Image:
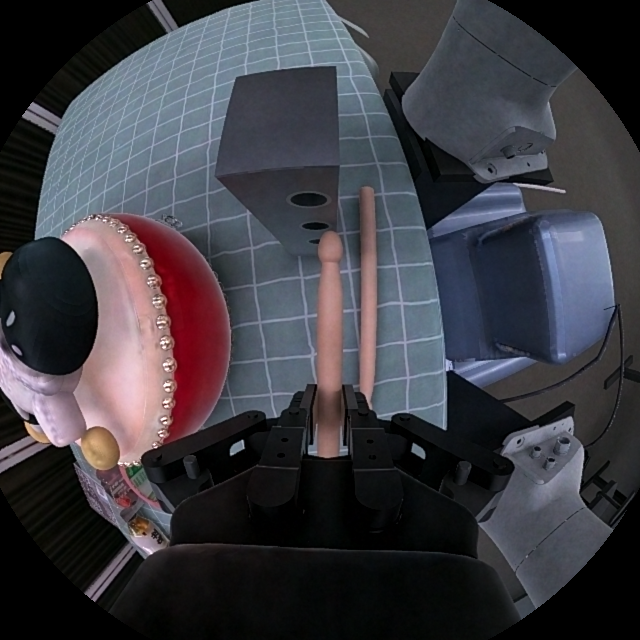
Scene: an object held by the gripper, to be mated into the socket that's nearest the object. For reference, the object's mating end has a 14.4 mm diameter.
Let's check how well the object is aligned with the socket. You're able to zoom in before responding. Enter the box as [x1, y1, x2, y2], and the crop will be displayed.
[270, 190, 410, 330]
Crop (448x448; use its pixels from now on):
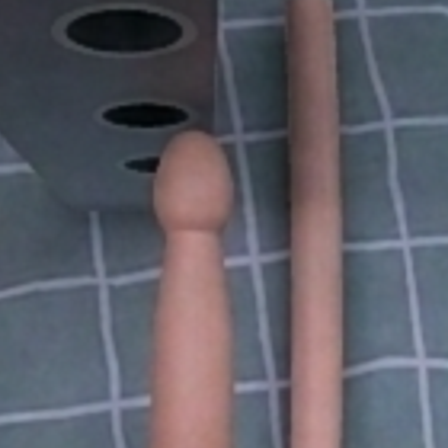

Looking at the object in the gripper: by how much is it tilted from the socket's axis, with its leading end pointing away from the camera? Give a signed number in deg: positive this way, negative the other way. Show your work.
If it were straight, the object would be seen about 74° from end-on
It's seen about 77° from end-on
Its back end leans 77 - 74 = 3° further from the camera, so its leading end points nearer to the camera
Answer: -3

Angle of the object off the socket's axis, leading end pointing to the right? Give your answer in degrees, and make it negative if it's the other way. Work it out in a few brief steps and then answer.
Leading end at (193, 132)
30 mm back along its center line: (193, 297)
If it were straight, that would be at (192, 297)
The difference has a component of 0.6 px to the right
At about 5.68 px/mm, that's 0.6 / 5.68 = 0.1 mm
Its back end leans asin(0.1 / 30) = 0° that way
Answer: 0
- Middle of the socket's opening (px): (145, 116)
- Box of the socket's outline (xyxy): [102, 103, 188, 127]
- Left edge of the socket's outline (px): (102, 116)
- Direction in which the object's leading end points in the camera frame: [0.00, -0.99, -0.12]
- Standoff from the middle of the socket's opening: 3.6 mm
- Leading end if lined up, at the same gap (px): (145, 135)
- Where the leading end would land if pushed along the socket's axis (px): (193, 112)
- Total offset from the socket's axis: 8.9 mm
